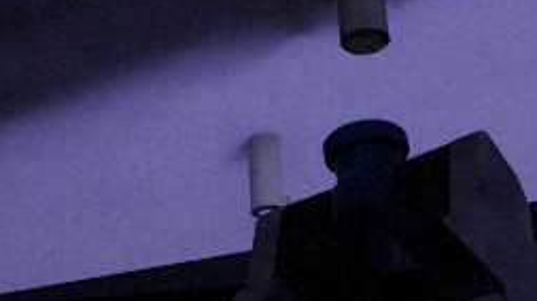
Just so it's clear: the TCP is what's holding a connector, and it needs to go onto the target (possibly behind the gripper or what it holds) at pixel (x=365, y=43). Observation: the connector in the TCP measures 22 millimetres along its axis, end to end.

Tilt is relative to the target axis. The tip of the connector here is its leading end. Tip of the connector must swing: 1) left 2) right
2
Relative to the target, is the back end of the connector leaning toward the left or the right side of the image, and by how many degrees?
Toward the right side, 3 degrees
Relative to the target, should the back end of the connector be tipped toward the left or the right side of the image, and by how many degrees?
Toward the left side, 3 degrees
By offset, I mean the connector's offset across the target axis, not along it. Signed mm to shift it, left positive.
-1.6 mm
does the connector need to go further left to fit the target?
no
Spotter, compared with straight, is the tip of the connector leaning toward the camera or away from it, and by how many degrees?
Away from the camera, 7°
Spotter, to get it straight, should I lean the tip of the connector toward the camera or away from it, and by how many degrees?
Toward the camera, 7°
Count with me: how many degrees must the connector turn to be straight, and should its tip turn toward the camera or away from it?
7 degrees, toward the camera.
